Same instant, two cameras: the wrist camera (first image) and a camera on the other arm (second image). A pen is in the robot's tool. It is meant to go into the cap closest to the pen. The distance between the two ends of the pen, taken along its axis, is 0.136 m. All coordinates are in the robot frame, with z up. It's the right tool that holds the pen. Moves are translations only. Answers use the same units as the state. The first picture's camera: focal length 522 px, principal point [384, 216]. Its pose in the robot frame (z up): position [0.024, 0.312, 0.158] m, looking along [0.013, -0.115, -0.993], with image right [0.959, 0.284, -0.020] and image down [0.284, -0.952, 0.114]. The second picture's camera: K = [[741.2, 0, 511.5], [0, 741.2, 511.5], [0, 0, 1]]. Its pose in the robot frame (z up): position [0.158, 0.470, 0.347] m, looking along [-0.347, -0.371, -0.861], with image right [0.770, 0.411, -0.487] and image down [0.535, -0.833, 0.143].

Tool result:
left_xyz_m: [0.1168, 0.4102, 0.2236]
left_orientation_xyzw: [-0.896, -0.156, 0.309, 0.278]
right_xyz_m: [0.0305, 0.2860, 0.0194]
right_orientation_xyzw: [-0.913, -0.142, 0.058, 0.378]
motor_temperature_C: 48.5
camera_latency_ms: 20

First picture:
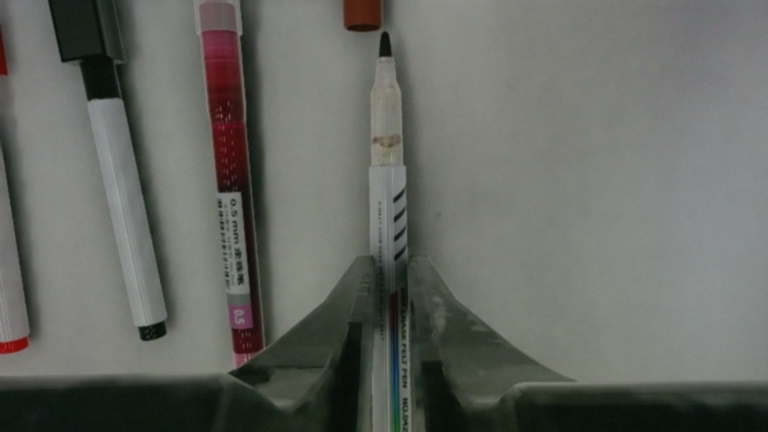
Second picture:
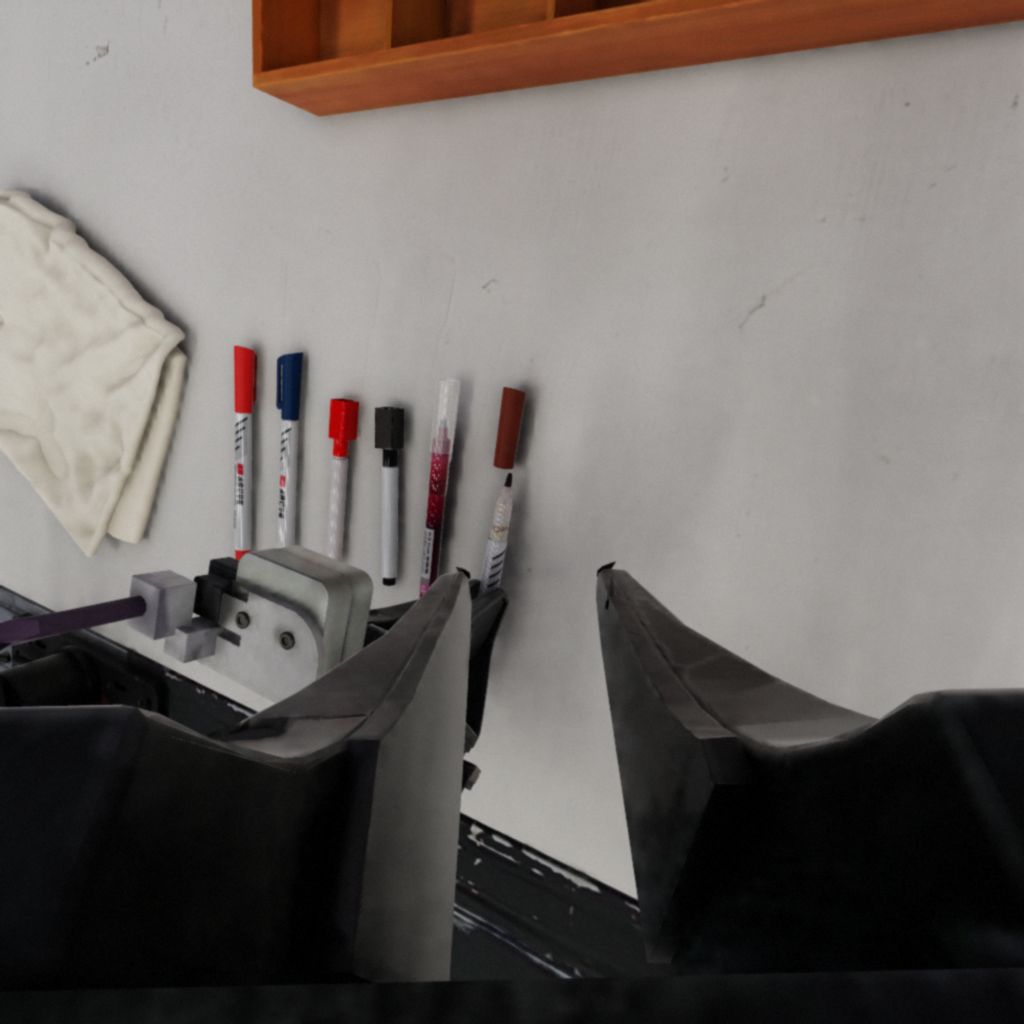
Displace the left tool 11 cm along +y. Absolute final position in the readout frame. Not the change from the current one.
[0.1168, 0.5202, 0.2236]
